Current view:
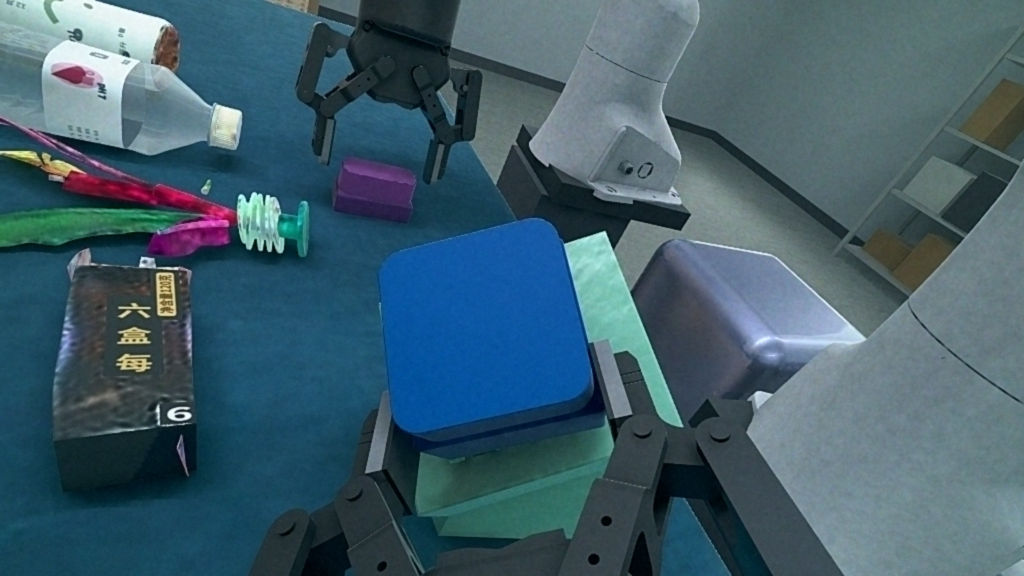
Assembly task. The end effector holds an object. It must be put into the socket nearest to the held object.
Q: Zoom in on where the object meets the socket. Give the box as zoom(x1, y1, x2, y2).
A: zoom(320, 216, 680, 576)
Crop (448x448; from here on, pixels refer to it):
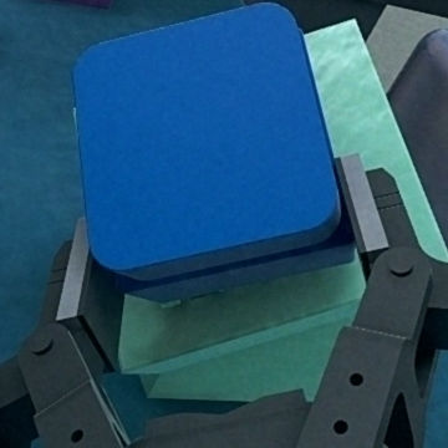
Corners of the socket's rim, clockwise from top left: [121, 124], [296, 69], [358, 248], [161, 309]
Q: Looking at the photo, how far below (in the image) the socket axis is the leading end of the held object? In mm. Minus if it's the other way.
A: 2
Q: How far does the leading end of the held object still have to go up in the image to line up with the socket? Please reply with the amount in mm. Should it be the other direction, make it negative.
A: 2
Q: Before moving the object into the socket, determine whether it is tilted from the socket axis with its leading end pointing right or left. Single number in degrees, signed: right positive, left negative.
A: 1
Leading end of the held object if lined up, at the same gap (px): [229, 177]
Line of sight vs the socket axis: 17°
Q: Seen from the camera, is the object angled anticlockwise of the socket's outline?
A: No
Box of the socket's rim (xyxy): [121, 69, 358, 309]
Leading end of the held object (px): [236, 184]
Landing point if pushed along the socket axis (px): [239, 189]
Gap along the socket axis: 7 mm
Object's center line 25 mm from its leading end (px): [222, 164]
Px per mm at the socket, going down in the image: 2.8
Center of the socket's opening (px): [232, 182]
